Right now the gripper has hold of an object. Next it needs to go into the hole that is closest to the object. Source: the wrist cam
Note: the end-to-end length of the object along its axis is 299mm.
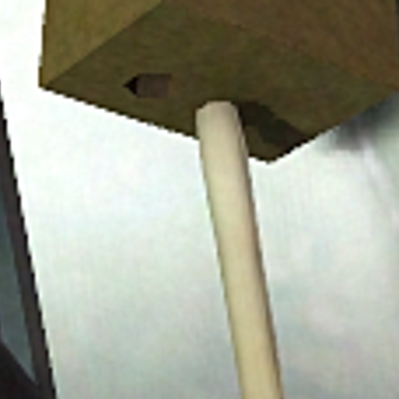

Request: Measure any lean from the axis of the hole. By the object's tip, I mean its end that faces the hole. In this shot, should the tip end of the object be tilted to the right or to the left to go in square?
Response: It should be tilted to the right.
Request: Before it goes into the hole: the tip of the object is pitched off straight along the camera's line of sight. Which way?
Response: Toward the lens
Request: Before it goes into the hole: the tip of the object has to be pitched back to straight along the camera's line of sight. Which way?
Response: Away from the lens
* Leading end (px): [215, 102]
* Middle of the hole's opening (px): [154, 86]
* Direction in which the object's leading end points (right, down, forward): [-0.21, -0.85, 0.48]
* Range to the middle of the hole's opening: 23.7 cm
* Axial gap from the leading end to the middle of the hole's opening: 3 mm
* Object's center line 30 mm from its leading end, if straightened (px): [212, 292]
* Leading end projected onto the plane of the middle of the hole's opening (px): [215, 84]
